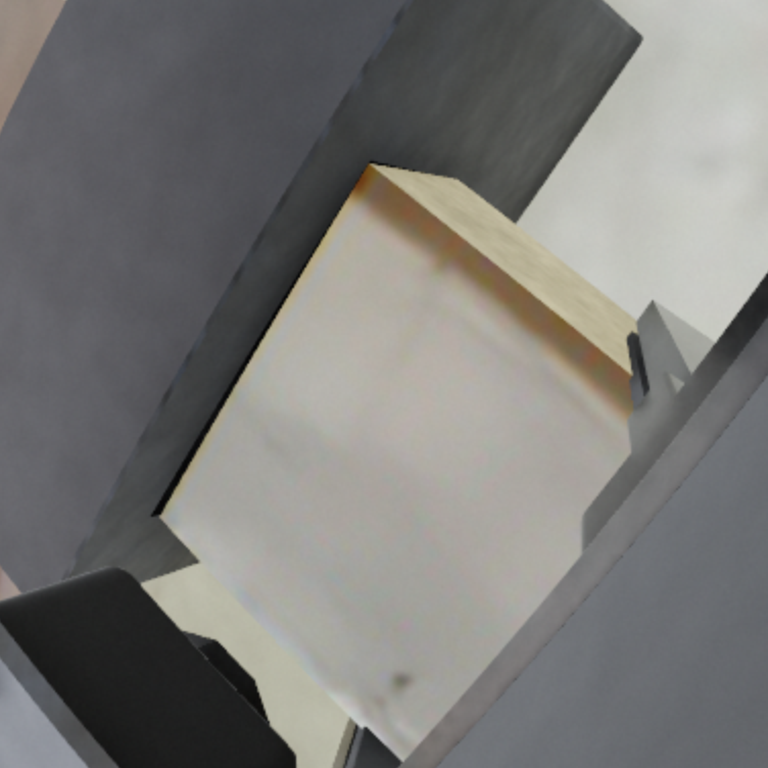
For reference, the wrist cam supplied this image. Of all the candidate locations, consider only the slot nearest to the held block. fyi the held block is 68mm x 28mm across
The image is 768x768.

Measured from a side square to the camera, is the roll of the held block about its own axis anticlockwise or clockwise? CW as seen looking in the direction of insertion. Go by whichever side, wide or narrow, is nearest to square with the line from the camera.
anticlockwise

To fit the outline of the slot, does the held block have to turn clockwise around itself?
yes

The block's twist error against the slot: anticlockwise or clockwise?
The twist error is anticlockwise.

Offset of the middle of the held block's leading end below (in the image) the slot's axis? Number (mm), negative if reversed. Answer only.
0

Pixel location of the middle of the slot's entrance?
(301, 348)

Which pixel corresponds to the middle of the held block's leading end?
(305, 349)

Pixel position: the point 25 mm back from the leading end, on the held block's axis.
(416, 450)

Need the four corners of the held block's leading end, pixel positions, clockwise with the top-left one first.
(369, 163), (457, 179), (260, 487), (159, 517)

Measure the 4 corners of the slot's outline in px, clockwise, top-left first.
(370, 160), (456, 180), (251, 489), (149, 517)

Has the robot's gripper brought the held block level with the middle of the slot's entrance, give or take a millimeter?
yes

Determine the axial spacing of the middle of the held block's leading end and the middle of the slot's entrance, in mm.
1

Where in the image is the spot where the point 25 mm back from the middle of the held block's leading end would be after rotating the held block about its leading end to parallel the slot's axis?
(416, 451)

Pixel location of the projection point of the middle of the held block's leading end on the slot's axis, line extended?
(305, 352)

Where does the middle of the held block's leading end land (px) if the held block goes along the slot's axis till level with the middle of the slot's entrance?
(302, 345)
